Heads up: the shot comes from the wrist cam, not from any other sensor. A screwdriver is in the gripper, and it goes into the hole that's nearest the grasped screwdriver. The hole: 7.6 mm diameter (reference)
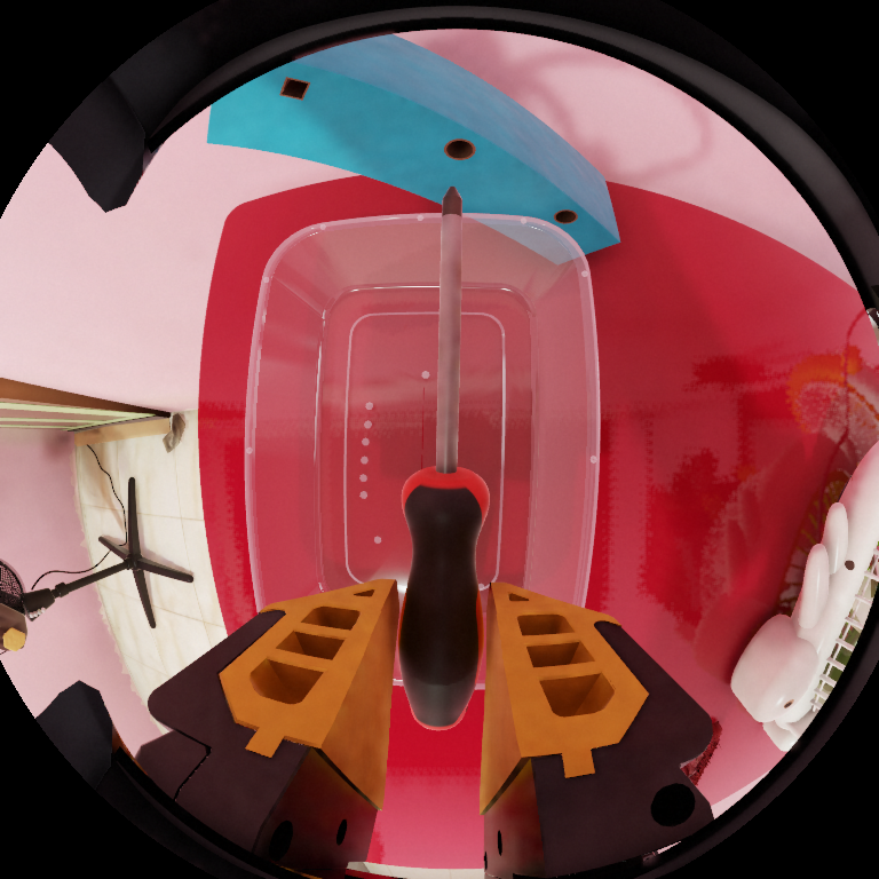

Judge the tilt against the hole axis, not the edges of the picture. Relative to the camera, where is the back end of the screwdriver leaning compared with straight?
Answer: Away from the camera
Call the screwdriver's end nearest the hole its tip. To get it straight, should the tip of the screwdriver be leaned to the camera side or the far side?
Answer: Lean it 10° to the far side.
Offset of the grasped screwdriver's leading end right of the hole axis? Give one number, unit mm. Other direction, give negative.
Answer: -1.9
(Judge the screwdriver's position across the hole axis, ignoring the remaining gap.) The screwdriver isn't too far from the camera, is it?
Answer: No, it isn't.
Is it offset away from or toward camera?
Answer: Toward
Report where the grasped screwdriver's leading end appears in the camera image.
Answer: [452, 187]
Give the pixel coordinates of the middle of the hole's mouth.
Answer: [459, 149]
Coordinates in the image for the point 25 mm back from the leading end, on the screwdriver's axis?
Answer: [450, 279]
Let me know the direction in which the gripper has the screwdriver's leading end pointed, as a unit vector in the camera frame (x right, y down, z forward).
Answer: [0.02, -0.98, -0.17]
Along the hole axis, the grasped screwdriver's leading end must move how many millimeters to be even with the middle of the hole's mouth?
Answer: 22.8 mm
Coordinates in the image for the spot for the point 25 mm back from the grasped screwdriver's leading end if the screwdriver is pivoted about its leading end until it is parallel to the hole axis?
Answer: [451, 271]
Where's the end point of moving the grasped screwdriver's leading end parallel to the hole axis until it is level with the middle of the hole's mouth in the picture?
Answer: [452, 133]
